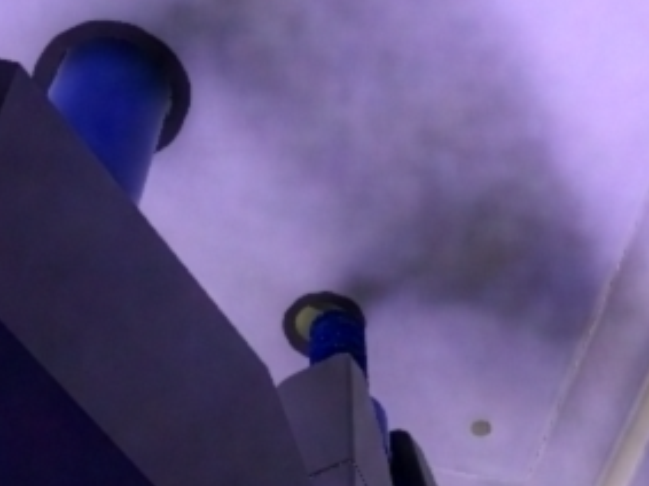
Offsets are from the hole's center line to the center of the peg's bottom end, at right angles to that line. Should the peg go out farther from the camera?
Yes

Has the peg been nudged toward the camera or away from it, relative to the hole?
Toward it

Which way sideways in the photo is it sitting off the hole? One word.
right
